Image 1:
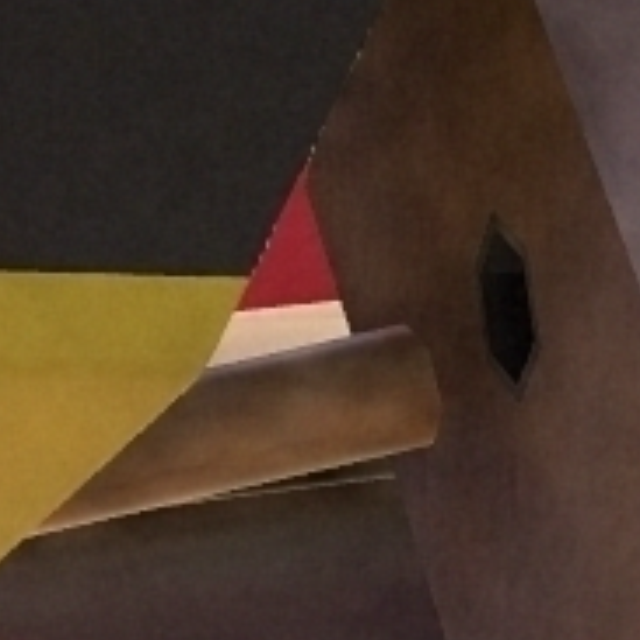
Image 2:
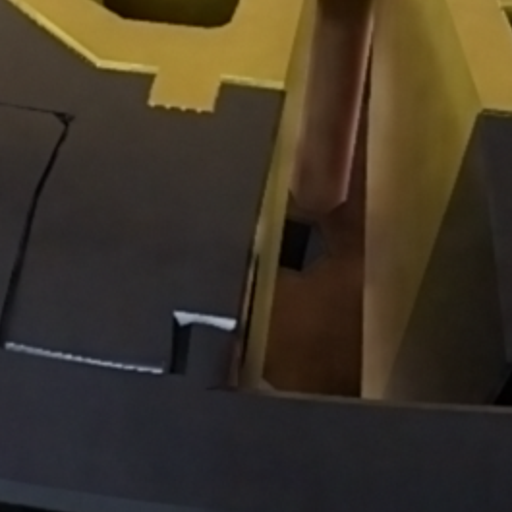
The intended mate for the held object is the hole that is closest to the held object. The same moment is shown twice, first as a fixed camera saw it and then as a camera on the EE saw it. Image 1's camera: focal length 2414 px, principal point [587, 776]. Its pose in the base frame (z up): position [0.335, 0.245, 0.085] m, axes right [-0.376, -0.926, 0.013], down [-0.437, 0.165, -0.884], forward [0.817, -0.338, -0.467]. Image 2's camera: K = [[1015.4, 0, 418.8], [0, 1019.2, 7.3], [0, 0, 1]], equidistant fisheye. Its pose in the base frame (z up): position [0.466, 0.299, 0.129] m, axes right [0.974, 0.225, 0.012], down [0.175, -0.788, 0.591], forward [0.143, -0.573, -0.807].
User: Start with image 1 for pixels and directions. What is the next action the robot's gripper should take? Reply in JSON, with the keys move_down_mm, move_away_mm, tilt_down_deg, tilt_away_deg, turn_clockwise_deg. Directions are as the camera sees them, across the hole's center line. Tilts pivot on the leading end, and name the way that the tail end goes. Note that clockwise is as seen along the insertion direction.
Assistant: {"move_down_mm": -4.2, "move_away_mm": -4.4, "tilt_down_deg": -6, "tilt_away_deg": 2, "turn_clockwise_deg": 0}
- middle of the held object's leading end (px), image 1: [419, 384]
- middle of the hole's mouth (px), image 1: [506, 307]
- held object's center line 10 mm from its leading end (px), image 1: [271, 417]
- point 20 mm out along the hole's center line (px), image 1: [192, 340]
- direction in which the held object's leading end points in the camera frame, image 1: [0.90, -0.27, 0.35]
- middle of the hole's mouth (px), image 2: [288, 243]
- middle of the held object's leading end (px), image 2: [317, 193]
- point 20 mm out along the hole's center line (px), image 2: [311, 138]
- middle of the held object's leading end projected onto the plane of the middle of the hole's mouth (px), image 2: [311, 217]
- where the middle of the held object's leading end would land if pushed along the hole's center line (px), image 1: [491, 375]
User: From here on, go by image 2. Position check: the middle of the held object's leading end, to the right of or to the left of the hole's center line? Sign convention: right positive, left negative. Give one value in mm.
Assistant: 2.3
